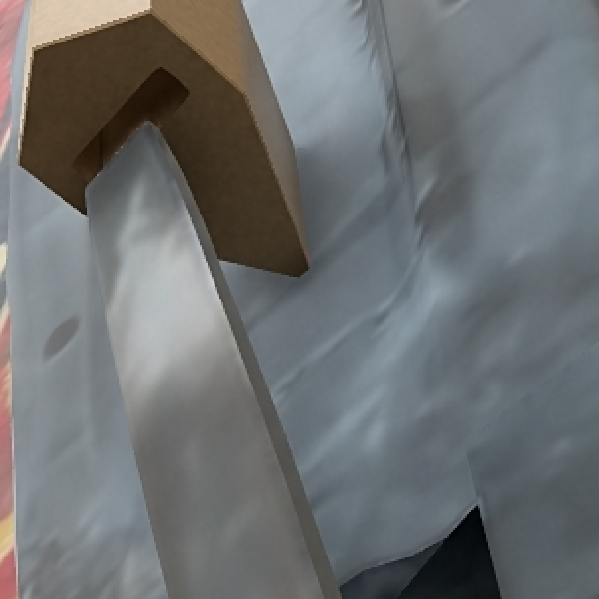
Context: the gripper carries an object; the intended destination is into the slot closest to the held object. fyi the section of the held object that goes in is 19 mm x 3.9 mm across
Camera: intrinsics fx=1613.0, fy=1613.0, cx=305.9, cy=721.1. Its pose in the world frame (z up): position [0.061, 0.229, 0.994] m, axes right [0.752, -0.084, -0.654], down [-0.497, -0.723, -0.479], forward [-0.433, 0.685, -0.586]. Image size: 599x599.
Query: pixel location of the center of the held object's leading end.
(120, 157)

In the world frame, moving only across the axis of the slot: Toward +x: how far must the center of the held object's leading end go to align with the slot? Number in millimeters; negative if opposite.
2.8

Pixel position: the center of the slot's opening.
(129, 129)

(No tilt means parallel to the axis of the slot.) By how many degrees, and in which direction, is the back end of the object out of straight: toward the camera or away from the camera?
6°, away from the camera

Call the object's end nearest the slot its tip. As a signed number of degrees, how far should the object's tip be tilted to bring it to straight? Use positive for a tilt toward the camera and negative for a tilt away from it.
-6°

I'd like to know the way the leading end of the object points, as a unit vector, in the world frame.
[-0.04, 0.98, 0.18]

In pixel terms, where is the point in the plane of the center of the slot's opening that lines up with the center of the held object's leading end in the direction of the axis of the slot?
(120, 145)

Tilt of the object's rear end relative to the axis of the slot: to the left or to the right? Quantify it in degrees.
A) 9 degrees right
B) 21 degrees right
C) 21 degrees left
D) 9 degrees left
A

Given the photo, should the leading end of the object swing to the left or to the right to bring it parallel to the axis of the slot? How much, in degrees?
right, 9 degrees

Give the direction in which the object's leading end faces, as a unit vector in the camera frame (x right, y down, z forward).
[-0.23, -0.78, 0.58]

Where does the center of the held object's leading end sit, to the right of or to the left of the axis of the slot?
left

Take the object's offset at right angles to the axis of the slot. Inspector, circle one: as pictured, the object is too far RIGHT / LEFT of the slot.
Left

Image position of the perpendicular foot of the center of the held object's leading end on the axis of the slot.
(129, 141)

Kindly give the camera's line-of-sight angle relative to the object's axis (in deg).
34 degrees

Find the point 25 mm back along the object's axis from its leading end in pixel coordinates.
(150, 258)

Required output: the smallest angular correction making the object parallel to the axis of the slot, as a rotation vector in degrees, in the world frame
[-11, 0, -2]

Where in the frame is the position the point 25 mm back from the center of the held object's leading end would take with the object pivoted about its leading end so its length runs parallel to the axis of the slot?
(121, 243)

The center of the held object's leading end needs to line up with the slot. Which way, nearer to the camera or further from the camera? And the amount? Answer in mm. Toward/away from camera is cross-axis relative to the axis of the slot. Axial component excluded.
nearer, 2.6 mm

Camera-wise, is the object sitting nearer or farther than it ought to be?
farther
